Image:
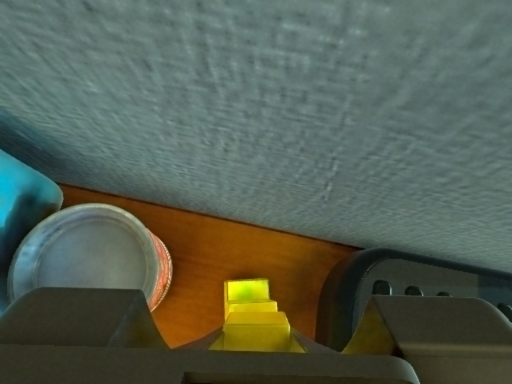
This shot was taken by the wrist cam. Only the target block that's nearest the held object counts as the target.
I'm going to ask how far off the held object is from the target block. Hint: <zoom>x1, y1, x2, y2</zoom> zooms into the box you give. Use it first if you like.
<zoom>200, 244, 340, 384</zoom>
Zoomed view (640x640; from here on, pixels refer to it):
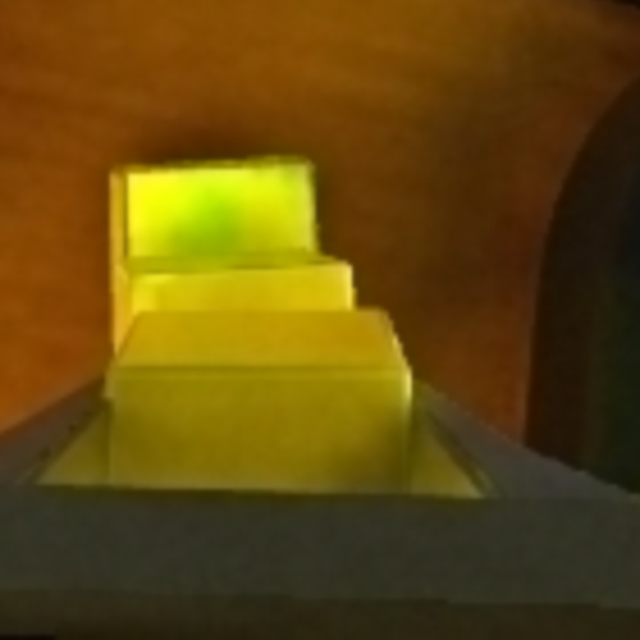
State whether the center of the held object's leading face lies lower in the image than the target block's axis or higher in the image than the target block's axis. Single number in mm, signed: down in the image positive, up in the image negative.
2.3
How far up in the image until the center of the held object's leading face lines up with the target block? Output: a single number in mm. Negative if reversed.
2.3
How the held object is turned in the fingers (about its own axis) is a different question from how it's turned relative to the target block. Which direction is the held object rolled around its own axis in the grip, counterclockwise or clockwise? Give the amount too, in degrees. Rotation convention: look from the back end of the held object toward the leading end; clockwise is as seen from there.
1 degree counterclockwise
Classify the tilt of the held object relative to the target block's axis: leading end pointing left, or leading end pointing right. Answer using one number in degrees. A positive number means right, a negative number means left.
10
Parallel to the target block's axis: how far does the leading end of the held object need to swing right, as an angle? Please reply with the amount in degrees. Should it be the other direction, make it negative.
-10
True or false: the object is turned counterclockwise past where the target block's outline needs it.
False
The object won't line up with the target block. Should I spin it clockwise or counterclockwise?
Spin it 2° counterclockwise.
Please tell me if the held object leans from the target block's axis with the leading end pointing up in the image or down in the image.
Up
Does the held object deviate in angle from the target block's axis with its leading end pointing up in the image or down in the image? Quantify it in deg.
5 degrees up
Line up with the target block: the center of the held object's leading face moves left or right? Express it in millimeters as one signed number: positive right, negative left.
0.6
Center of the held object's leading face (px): (262, 440)
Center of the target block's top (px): (247, 397)
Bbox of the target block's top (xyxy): [128, 258, 370, 547]
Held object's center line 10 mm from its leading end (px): (261, 466)
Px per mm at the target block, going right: 7.9
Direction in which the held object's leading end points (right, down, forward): [0.01, 0.19, 0.98]
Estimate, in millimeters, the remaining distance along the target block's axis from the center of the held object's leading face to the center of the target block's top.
Unclear from nearly end-on: probably 0 to 20 mm. A side view would help.
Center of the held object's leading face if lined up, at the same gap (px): (267, 418)
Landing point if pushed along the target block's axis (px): (243, 417)
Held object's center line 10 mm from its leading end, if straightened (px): (277, 457)
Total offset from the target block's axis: 2.3 mm
